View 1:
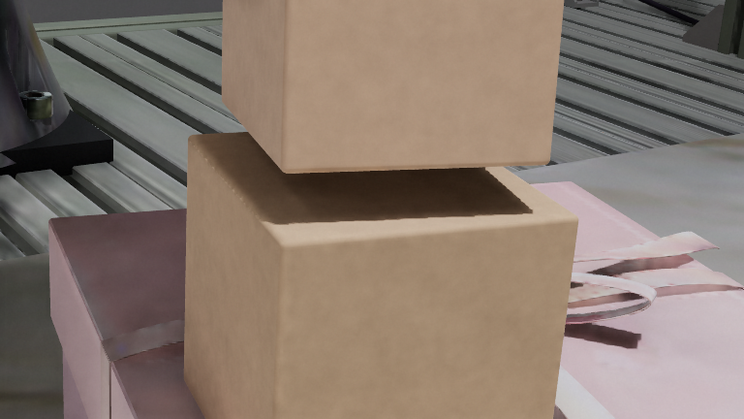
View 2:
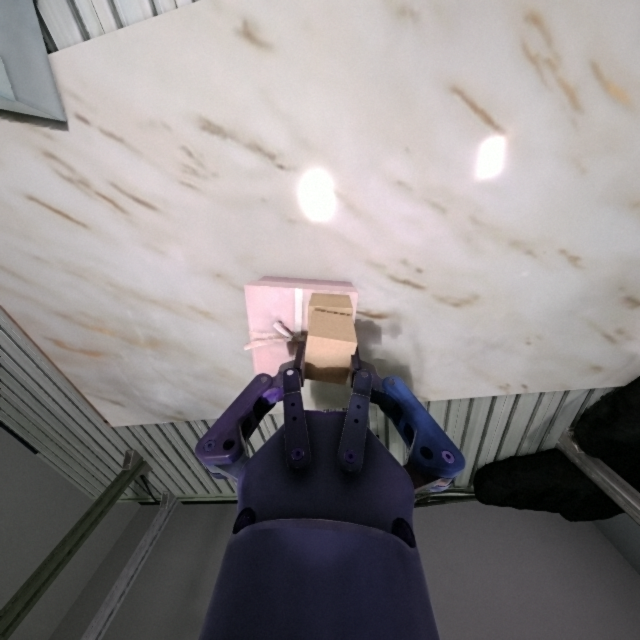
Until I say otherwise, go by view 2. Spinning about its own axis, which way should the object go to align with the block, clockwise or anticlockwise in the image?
It should go anticlockwise.

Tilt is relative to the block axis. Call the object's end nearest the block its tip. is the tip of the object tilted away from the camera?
no

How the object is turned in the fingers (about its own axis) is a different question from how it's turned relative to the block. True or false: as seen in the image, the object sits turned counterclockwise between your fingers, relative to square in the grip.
False

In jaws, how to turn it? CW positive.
-10°

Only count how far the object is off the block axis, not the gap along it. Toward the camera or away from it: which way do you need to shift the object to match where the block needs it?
Toward

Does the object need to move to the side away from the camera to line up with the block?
No

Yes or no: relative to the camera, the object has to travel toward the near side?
Yes
